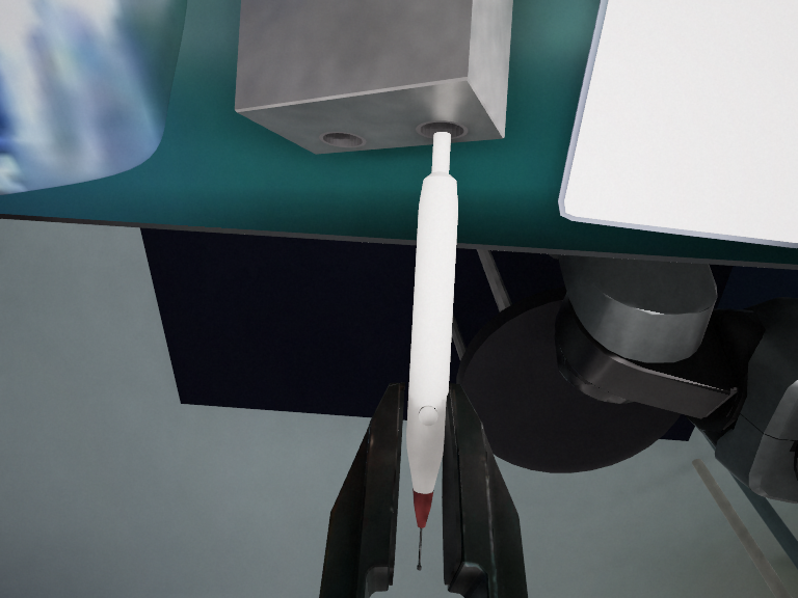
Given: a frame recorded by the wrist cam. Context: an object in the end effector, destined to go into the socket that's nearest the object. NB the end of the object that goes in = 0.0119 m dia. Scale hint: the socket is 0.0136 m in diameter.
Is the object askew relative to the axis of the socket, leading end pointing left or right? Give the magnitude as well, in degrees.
Left, 0.3°
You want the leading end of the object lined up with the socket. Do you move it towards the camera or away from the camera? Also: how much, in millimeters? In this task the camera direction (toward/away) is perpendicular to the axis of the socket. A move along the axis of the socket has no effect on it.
Away, 2.1 mm
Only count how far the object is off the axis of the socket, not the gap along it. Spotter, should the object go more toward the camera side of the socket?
No
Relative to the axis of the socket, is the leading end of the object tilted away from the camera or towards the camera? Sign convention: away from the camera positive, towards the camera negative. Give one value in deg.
+0.7
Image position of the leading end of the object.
(442, 134)
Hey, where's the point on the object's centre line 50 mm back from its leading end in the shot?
(433, 298)
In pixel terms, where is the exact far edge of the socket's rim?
(441, 138)
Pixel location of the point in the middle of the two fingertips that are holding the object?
(428, 385)
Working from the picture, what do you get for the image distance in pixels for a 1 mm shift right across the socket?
3.2
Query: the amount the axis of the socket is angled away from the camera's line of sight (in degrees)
70.1°
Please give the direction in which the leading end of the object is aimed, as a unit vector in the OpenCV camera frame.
[0.06, -1.00, 0.01]
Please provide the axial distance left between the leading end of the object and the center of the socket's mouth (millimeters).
2.1 mm
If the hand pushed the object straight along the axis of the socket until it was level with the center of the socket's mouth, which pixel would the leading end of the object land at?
(442, 128)
